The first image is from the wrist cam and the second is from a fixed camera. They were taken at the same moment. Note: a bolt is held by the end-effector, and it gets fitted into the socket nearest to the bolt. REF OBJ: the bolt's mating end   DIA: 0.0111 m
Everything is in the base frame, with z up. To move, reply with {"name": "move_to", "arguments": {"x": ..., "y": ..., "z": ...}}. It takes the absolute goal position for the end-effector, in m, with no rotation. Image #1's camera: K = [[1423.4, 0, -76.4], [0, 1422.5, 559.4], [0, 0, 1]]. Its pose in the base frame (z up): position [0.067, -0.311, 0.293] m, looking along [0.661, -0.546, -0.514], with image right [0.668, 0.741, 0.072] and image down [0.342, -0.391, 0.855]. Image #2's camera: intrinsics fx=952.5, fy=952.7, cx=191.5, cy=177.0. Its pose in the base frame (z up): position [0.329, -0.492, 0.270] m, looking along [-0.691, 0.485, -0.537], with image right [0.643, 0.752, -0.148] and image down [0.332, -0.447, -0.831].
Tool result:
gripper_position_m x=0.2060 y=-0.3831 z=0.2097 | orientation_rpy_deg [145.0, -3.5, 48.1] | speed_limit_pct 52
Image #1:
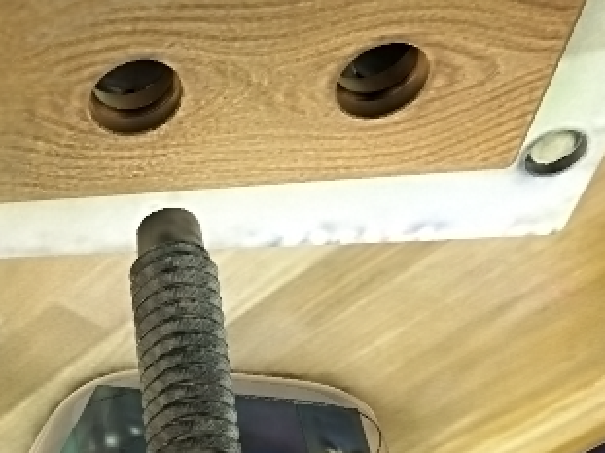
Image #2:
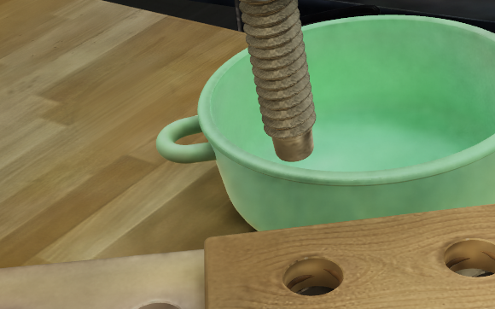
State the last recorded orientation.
[145.0, -3.5, 48.1]

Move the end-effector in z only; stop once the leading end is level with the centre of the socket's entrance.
{"name": "move_to", "arguments": {"x": 0.2060, "y": -0.3831, "z": 0.1792}}
